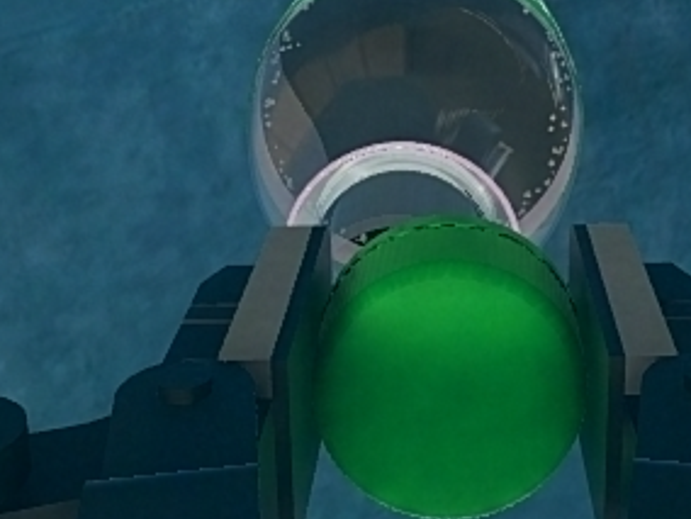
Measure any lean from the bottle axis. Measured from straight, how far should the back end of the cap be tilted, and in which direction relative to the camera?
3.4°, away from the camera

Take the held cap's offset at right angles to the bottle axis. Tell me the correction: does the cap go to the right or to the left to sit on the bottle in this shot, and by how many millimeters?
To the left, 7 millimeters
